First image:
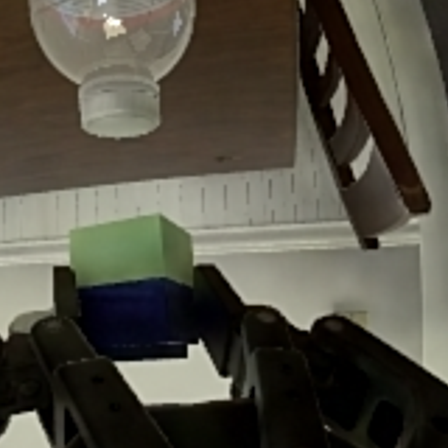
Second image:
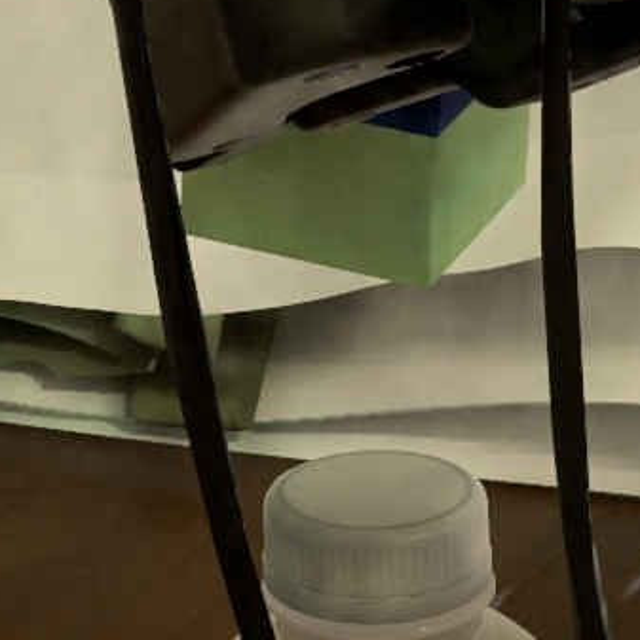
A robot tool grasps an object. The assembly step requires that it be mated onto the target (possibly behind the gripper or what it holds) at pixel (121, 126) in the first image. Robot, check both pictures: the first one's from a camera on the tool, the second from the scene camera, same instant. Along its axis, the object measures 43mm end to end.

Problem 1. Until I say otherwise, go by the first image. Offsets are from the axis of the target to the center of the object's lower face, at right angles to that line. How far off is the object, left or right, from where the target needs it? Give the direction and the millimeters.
2.1 mm right
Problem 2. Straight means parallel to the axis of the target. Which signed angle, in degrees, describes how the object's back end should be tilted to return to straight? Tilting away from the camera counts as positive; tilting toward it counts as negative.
+7.2°
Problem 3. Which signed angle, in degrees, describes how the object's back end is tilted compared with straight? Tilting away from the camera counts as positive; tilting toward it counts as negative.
-7.2°
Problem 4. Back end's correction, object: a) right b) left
b
